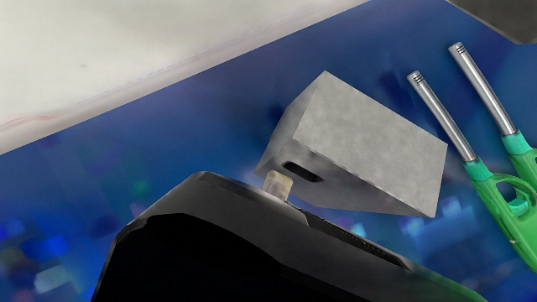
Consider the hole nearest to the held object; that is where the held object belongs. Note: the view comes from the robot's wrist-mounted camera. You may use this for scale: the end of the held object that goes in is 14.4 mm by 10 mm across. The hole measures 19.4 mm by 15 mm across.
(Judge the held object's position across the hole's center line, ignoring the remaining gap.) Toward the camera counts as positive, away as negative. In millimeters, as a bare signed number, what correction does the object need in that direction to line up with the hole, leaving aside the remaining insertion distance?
11.4

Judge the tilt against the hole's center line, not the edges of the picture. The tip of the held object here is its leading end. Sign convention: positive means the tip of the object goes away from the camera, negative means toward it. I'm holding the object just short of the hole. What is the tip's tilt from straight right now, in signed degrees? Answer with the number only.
4

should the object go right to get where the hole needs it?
yes

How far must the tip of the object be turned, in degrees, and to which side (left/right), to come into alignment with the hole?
4 degrees, right

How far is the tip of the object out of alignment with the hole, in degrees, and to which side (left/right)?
4 degrees, left

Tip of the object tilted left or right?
Left
